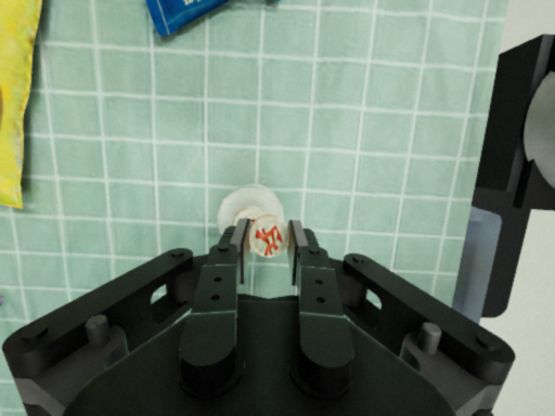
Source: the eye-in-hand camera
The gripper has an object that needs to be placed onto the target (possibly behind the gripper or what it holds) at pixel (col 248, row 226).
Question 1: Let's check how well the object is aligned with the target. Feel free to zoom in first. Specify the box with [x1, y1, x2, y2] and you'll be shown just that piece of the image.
[180, 170, 310, 300]
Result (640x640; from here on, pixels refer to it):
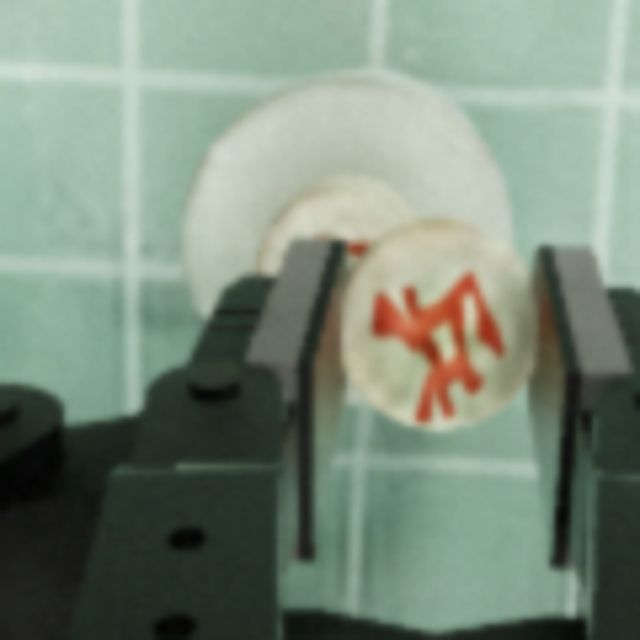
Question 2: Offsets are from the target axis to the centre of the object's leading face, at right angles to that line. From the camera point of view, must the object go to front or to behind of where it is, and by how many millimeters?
To behind, 7 mm
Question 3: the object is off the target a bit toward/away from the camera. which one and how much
toward, 7 mm
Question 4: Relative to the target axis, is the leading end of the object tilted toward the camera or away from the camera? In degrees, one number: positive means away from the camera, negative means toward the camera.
2
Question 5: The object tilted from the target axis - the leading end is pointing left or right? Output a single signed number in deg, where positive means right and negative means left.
-1
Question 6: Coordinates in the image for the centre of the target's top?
(338, 277)
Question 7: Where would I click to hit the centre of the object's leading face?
(439, 311)
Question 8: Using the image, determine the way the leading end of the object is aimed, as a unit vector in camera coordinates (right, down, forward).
[-0.03, -0.16, 0.99]
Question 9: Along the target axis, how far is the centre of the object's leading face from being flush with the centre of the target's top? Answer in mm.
Can't tell exactly from this far: roughly 15 to 35 mm. A closer look would settle it.
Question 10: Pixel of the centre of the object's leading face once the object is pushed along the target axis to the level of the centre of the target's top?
(444, 256)
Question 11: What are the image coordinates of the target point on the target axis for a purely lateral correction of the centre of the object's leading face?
(315, 335)
